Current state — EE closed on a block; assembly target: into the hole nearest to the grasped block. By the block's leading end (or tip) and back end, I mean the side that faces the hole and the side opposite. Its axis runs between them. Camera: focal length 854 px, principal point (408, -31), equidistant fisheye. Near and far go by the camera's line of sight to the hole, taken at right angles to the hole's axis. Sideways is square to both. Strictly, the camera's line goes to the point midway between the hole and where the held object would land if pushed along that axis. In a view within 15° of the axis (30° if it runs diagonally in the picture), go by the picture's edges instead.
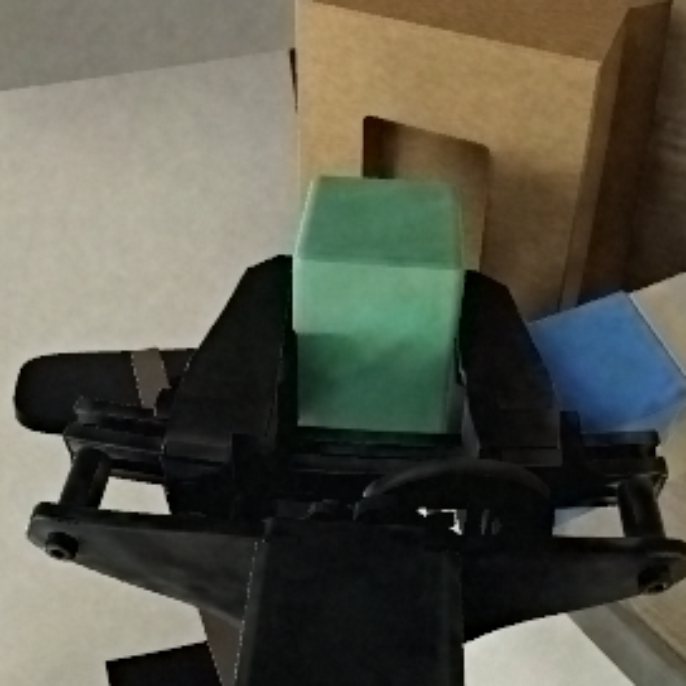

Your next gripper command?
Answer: Tilt the block's back end 18° to the left and 14° away from the viewer, pivoting on its leading end. Then push it straight in.
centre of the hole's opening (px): (419, 237)
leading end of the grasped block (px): (379, 293)
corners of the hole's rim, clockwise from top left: (362, 113), (492, 146), (470, 345), (359, 309)
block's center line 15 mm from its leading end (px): (376, 338)
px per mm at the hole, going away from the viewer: 3.1
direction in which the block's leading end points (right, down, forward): [0.02, -0.28, 0.96]
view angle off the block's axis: 38°
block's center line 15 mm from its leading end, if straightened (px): (347, 336)
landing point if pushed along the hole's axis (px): (419, 237)
